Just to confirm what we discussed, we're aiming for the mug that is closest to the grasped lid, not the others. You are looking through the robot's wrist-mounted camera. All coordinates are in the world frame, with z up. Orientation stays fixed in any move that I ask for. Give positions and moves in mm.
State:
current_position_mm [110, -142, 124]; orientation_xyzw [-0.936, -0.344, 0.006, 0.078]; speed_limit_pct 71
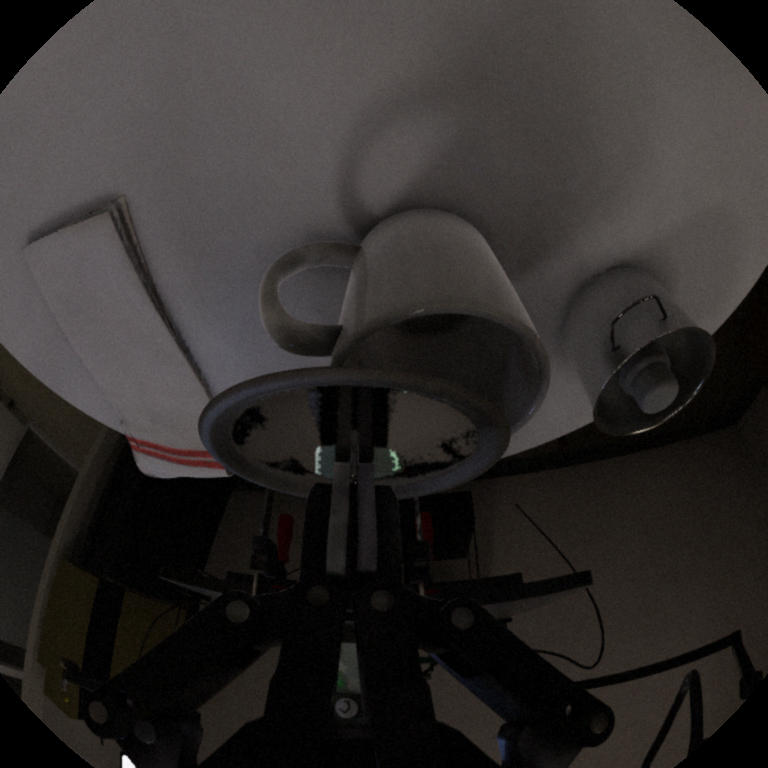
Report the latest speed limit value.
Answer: 71%

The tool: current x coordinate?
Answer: 110

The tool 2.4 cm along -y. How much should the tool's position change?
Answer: [0, -24, 0]
